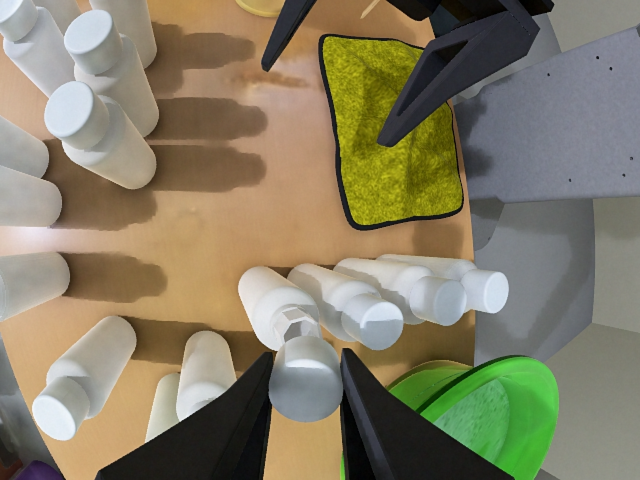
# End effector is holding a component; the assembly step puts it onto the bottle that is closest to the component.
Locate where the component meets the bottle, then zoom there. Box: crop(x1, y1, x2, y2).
crop(220, 290, 360, 430)
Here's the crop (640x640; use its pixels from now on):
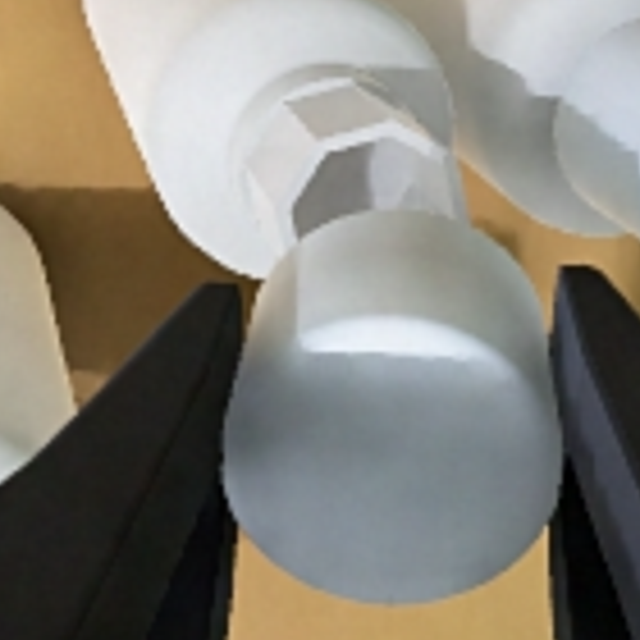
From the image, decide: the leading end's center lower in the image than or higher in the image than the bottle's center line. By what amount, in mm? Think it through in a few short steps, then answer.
Leading end at (398, 342), bottle at (375, 218)
Gap along the axis ≈ 19.4 mm
Pushed straight on, it lands at (340, 264)
Its miss has a component of 43.2 px toward the bottom of the picture
Scale that way ≈ 9.52 px/mm
Offset = 43.2 / 9.52 = 4.5 mm
Answer: lower, 4.5 mm
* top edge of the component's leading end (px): (396, 206)
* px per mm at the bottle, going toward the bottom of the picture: 9.6
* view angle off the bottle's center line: 25°
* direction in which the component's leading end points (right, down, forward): [-0.01, -0.05, 1.00]
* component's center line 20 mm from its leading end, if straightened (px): (477, 446)
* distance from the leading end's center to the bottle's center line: 5.8 mm
